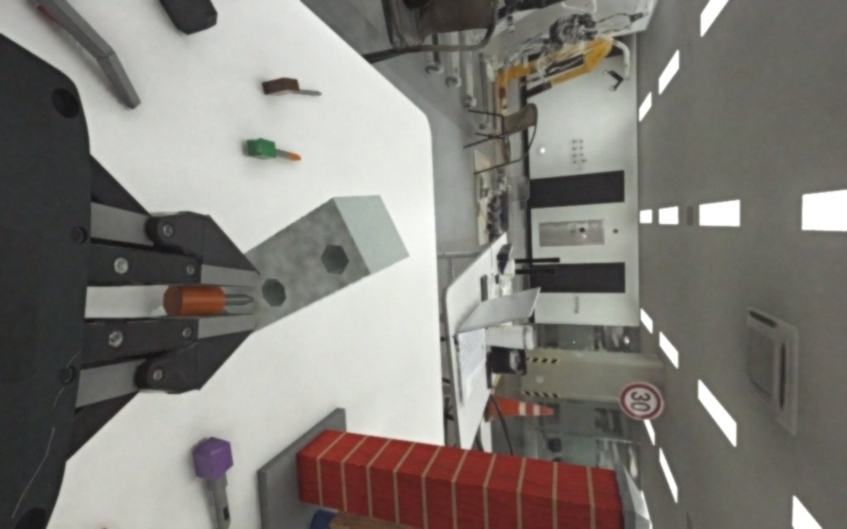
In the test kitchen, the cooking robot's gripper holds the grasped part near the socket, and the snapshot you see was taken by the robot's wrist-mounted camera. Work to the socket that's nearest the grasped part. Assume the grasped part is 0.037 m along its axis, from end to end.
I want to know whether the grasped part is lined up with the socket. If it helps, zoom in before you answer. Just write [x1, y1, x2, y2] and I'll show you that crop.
[140, 220, 320, 400]
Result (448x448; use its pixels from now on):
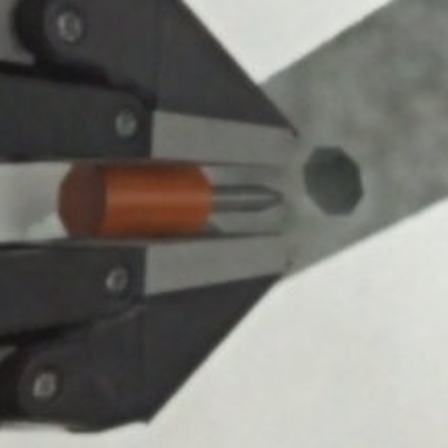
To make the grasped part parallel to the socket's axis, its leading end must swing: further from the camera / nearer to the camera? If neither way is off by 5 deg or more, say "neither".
neither
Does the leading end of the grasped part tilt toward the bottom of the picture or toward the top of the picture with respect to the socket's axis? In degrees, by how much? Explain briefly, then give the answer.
Leading end at (281, 197)
30 mm back along its center line: (125, 200)
If it were straight, that would be at (141, 248)
The difference has a component of 51.3 px toward the top of the picture
At about 6.31 px/mm, that's 51.3 / 6.31 = 8.1 mm
Its back end leans asin(8.1 / 30) = 16° that way, so its leading end points toward the bottom of the picture
So: 16 deg down
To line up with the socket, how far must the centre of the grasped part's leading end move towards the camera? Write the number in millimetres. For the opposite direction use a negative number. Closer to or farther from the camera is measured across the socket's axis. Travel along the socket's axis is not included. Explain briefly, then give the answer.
Leading end at (281, 197), socket at (332, 181)
Gap along the axis ≈ 3.8 mm
Pushed straight in, it lands at (296, 192)
Its miss has a component of 38.1 px further from the camera
Scale that way ≈ 4.07 px/mm
Offset = 38.1 / 4.07 = 9.4 mm
So: +9.4
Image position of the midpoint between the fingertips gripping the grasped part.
(204, 200)
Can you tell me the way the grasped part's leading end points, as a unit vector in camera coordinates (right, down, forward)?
[0.43, 0.07, 0.90]
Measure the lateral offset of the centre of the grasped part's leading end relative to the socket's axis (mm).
9.4
